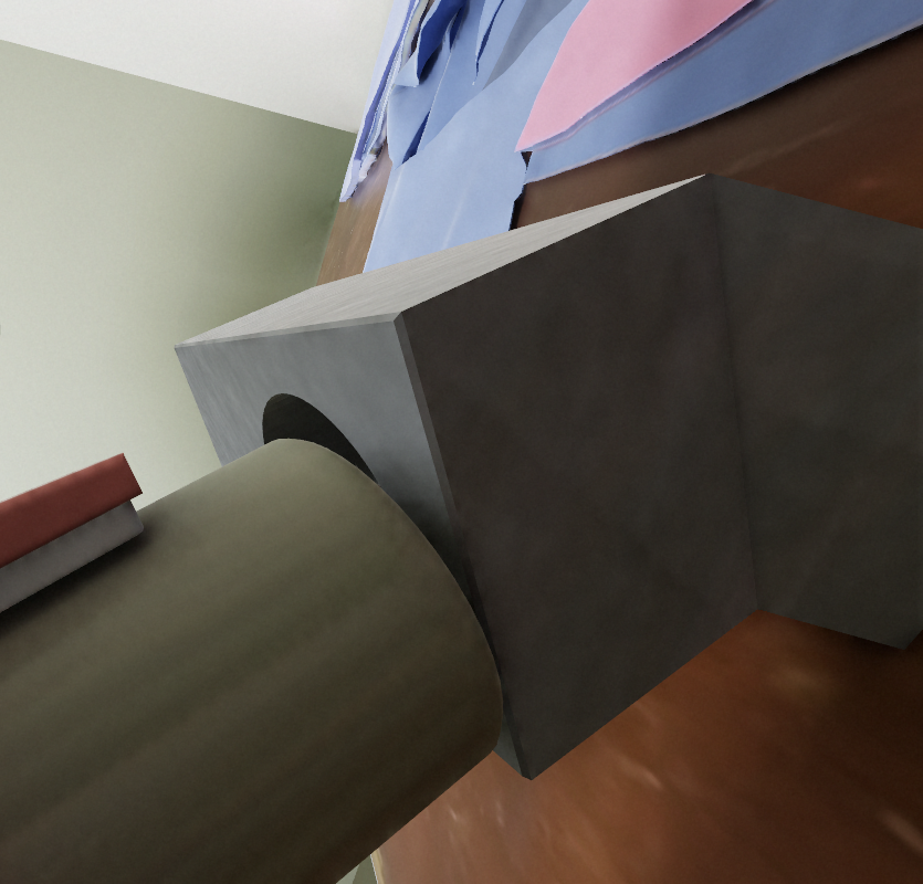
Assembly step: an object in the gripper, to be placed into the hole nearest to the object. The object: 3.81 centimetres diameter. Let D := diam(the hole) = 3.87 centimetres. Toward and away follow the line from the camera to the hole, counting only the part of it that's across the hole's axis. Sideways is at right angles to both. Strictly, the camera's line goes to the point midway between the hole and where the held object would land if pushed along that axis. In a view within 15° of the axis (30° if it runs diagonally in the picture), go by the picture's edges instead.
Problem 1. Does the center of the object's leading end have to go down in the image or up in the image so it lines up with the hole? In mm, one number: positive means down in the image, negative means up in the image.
-10.2
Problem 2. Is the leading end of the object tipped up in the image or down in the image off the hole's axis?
Up
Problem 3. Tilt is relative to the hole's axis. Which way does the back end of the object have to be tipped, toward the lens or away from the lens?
Away from the lens
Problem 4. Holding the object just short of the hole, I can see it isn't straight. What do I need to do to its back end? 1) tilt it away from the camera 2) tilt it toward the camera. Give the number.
1
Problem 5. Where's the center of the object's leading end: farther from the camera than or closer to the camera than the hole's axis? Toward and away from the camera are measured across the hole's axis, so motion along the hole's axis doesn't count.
Closer
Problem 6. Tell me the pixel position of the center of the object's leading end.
(360, 582)
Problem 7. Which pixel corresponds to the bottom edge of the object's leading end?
(464, 745)
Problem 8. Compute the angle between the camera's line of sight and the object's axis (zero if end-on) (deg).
67.9 deg
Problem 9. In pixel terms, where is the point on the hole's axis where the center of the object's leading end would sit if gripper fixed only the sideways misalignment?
(285, 531)
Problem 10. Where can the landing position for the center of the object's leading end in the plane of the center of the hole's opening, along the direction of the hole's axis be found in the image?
(412, 552)
